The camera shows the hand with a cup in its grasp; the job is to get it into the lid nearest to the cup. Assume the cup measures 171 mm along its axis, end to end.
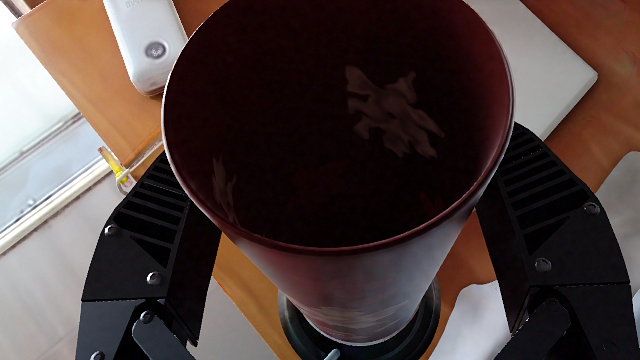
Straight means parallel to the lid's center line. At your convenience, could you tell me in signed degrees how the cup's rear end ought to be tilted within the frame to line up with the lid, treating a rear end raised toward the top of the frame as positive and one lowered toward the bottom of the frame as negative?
-6°
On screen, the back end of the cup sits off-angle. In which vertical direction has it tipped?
Up
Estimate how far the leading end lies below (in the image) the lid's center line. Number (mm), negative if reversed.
-4
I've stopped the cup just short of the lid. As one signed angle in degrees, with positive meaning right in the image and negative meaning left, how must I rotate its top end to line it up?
4°
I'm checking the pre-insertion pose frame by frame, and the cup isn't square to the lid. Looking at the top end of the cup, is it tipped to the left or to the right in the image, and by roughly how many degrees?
To the left, about 4°
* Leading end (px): (358, 283)
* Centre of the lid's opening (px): (359, 294)
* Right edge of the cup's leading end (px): (420, 281)
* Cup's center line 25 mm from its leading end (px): (356, 269)
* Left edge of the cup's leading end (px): (298, 284)
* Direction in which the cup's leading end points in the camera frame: [0.10, 0.45, 0.89]
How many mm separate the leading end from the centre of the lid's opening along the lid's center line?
Unclear when looking along the axis: roughly 0 to 19 mm. A side view would help.
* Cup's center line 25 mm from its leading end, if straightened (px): (360, 274)
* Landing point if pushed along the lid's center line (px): (358, 287)
